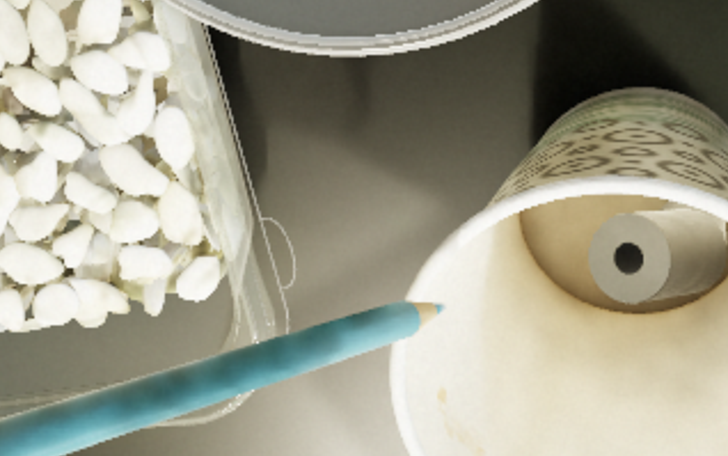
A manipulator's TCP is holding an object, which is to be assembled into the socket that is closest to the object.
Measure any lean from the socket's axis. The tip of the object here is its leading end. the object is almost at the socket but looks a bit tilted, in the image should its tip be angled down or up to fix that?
its tip should be angled down.
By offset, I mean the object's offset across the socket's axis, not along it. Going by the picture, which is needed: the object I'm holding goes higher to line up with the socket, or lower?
higher
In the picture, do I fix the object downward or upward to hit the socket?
Fix it upward in the picture.
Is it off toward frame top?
No
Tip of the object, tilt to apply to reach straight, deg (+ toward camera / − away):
4°
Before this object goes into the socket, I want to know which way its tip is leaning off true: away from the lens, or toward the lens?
Away from the lens
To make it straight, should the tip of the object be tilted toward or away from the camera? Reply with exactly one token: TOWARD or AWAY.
TOWARD
